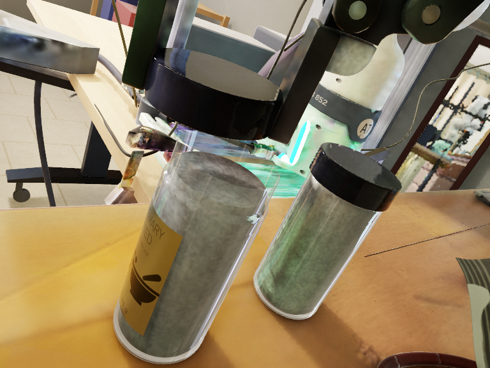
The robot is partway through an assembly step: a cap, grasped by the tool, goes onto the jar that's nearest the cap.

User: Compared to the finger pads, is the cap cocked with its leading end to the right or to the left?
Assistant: right

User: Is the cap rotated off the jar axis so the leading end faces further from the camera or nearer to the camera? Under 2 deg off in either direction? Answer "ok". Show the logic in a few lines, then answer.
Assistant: If it were straight, the cap would be seen about 73° from end-on
It's seen about 72° from end-on
Its top leans 73 - 72 = 1° nearer to the camera, so its leading end points further from the camera
Final answer: ok
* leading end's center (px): (210, 109)
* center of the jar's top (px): (221, 177)
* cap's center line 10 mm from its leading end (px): (219, 81)
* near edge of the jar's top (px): (214, 201)
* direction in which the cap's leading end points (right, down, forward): [-0.32, 0.83, 0.46]
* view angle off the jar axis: 64 deg

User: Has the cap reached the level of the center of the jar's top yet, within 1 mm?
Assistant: no
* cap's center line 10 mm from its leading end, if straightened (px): (220, 81)
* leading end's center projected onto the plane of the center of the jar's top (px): (190, 163)
